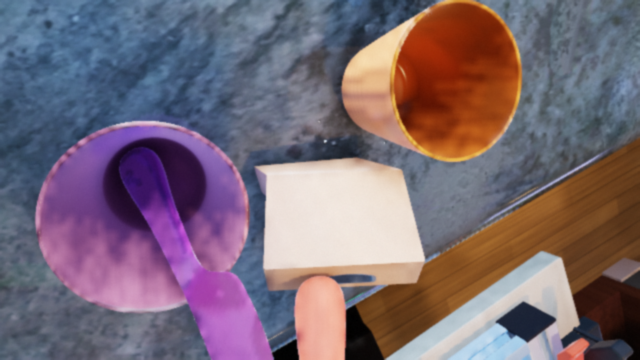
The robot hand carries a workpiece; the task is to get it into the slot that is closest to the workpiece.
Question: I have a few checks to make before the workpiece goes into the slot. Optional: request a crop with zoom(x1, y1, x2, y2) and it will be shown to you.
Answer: zoom(230, 160, 430, 360)
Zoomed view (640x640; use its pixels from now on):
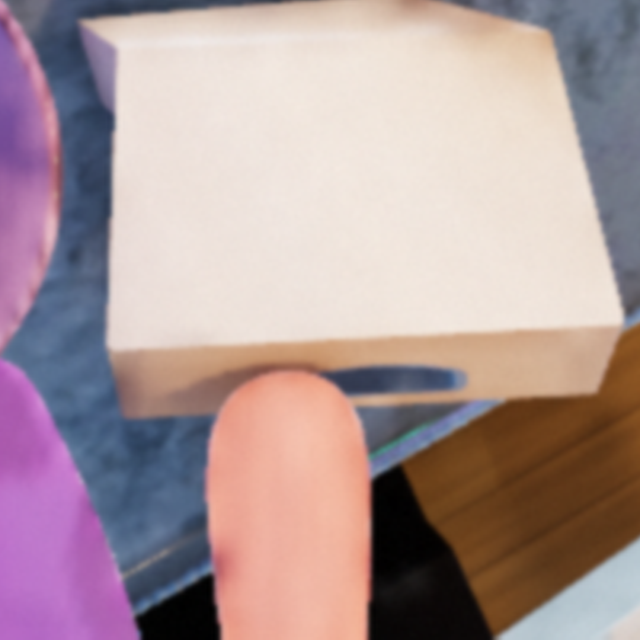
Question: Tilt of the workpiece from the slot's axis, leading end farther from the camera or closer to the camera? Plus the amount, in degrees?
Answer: farther, 3°
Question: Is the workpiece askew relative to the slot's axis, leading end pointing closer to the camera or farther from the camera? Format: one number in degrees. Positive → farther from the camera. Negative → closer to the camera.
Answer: 3
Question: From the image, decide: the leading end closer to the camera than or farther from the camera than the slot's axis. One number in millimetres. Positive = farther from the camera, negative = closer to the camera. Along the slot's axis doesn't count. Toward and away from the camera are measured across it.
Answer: -6
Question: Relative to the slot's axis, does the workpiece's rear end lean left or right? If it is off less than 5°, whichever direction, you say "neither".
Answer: neither
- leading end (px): (286, 378)
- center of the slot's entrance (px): (377, 380)
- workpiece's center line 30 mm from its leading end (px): (296, 582)
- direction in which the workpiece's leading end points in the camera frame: [-0.04, -0.71, 0.70]
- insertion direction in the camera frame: [-0.06, -0.75, 0.66]
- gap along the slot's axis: 1 mm
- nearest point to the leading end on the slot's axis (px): (378, 389)
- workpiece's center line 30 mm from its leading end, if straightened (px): (300, 587)
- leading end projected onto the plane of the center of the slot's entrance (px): (286, 370)
